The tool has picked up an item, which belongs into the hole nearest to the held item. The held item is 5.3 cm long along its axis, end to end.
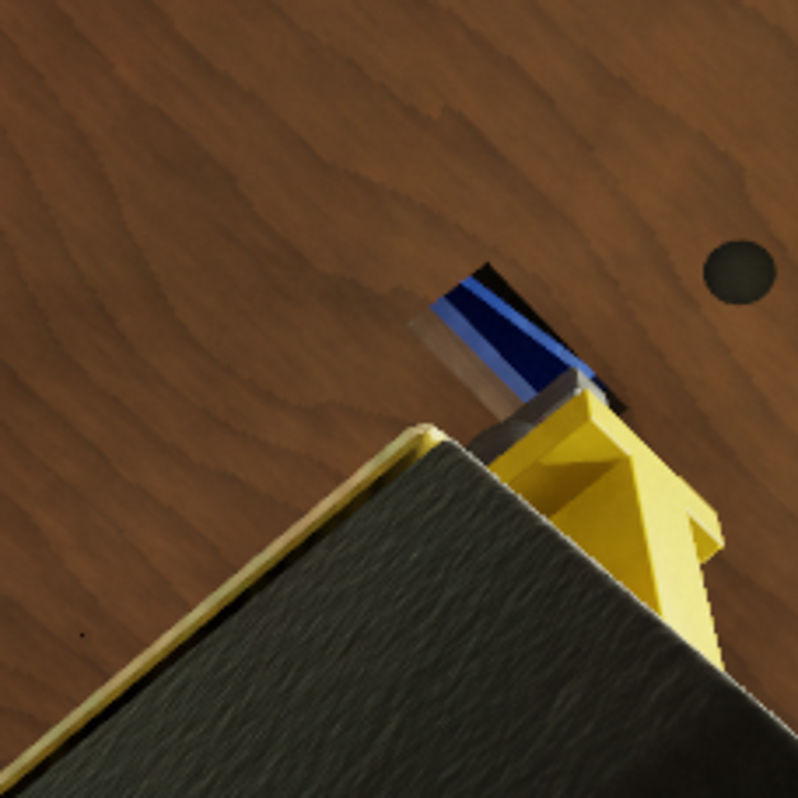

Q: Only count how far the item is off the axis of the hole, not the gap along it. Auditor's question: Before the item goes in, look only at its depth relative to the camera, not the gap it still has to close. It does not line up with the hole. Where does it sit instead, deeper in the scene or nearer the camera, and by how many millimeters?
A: Nearer the camera, 2.8 mm
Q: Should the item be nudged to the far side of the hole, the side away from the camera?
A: Yes
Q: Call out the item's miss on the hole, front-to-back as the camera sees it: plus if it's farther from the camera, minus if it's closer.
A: -2.8 mm
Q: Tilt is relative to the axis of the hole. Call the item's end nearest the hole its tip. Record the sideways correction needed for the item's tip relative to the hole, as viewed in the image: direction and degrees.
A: Right, 7°
